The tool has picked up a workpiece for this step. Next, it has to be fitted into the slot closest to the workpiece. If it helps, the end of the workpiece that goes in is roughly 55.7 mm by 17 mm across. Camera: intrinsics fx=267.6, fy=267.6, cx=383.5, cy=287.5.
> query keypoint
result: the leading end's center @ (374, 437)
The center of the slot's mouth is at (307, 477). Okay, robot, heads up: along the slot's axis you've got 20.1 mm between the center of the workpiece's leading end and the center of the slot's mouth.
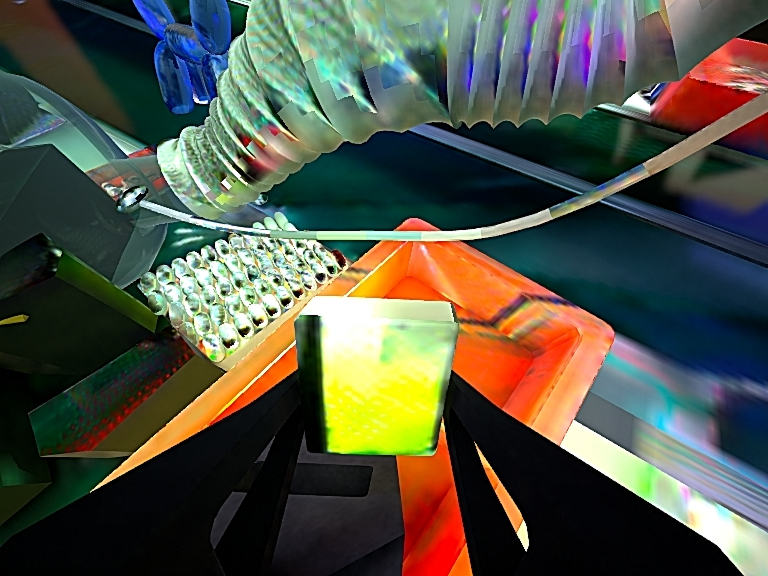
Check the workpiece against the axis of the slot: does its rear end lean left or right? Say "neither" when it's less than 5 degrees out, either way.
neither
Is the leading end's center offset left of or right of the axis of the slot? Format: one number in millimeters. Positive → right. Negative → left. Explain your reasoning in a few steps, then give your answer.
Leading end at (374, 437), slot at (307, 477)
Gap along the axis ≈ 20.1 mm
Pushed straight in, it lands at (371, 482)
Its miss has a component of 64.0 px right
Scale that way ≈ 2.31 px/mm
Offset = 64.0 / 2.31 = 27.7 mm
Answer: 27.7
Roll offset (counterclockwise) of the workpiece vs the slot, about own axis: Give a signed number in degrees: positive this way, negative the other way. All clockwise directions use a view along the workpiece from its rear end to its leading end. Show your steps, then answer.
Across its leading end, its midline runs from (311, 436) to (436, 439)
Matched to the slot, that would run from (312, 435) to (436, 439)
So it's rolled about 1° counterclockwise
Answer: 1
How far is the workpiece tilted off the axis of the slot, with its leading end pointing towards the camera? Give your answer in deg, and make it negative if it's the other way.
-22
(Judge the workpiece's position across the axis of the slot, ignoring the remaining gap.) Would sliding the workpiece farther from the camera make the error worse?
No
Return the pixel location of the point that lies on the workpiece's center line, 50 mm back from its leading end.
(380, 342)
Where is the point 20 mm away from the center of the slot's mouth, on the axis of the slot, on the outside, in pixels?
(310, 433)
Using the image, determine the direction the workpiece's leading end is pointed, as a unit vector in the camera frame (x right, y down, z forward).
[-0.06, 0.91, 0.40]
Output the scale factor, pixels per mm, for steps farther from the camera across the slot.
1.8
